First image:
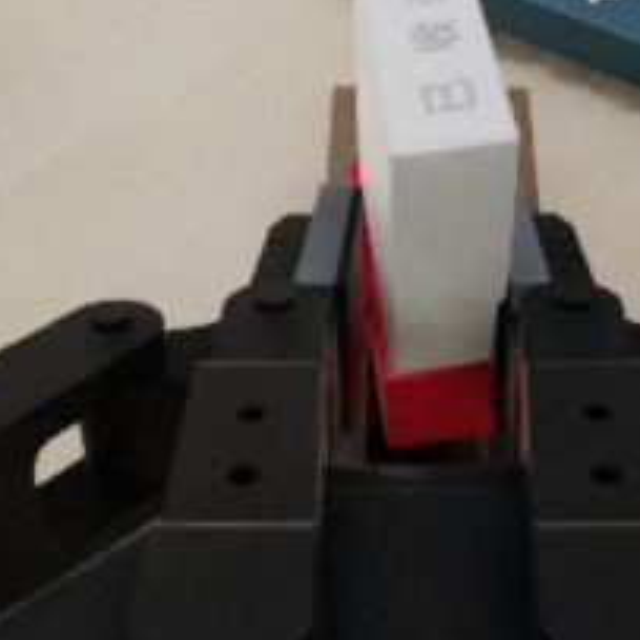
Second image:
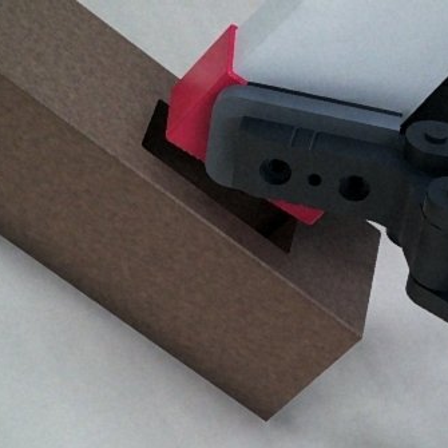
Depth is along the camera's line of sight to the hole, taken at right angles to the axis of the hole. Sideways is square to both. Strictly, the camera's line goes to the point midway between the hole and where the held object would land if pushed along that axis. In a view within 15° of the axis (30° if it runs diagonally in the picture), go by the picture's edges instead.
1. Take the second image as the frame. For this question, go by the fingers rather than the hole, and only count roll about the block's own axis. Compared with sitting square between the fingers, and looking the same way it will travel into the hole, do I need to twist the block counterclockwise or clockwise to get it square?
clockwise
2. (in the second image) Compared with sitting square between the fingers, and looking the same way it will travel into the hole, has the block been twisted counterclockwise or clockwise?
counterclockwise
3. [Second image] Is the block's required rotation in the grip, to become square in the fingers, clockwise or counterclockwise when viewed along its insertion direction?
Clockwise
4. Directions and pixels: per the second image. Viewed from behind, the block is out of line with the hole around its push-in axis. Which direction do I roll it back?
Clockwise
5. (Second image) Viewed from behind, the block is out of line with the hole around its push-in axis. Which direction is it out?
Counterclockwise
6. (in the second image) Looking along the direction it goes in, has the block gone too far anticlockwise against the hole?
Yes
